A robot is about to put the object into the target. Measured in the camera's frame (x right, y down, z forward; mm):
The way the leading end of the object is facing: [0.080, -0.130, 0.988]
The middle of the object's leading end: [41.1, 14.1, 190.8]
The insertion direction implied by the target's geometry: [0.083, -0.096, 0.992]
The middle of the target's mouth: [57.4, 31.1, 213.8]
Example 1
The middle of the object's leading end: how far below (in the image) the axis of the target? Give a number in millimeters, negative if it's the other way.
-19.1
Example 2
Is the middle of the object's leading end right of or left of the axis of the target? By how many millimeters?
14.4 mm left
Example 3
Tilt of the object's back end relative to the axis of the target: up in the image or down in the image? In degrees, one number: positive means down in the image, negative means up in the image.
2
